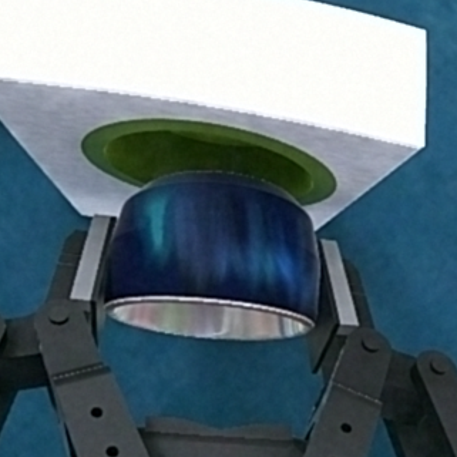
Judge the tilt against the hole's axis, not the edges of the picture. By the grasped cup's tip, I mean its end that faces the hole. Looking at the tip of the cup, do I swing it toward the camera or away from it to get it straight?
Toward
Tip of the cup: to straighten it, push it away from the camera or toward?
Toward
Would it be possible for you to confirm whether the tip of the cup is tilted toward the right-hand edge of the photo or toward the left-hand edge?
It is tilted toward the left-hand edge.
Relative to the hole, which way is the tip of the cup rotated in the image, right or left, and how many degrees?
Left, 3.6 degrees
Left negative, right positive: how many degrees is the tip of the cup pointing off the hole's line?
-3.6°
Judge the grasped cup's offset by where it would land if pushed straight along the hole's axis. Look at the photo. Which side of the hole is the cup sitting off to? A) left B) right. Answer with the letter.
B
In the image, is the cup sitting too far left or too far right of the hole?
Right
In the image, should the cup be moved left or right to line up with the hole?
Left
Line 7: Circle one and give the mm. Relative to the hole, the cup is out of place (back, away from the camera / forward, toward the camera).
Back, away from the camera, 3.1 mm
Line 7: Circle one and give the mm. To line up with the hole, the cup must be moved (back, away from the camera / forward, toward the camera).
Forward, toward the camera, 3.1 mm
